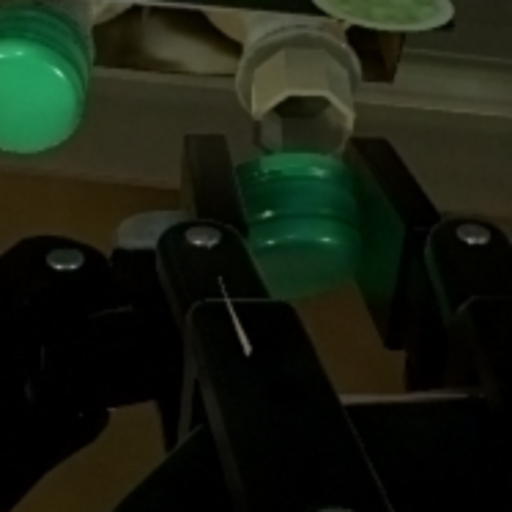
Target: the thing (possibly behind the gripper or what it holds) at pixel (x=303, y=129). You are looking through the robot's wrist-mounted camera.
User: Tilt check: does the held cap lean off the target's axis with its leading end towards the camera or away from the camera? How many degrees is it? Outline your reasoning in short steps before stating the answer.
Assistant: Leading end at [283, 186]
10 mm back along its center line: [287, 236]
If it were straight, that would be at [285, 225]
The difference has a component of 13.4 px away from the camera
At about 4.07 px/mm, that's 13.4 / 4.07 = 3.3 mm
Its back end leans asin(3.3 / 10) = 19° that way, so its leading end points towards the camera
=> 19° towards
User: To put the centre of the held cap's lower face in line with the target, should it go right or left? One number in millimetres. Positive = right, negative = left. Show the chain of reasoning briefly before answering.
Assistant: Leading end at [283, 186], target at [303, 129]
Gap along the axis ≈ 15.7 mm
Pushed straight on, it lands at [279, 130]
Its miss has a component of 23.2 px left
Scale that way ≈ 5.22 px/mm
Offset = 23.2 / 5.22 = 4.4 mm
=> 4.4
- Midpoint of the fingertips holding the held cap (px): [282, 183]
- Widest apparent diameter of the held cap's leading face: 142 px
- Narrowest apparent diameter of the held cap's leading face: 67 px
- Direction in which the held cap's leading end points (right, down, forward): [0.00, -0.81, 0.58]
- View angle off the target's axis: 39°
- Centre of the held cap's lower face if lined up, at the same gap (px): [308, 185]
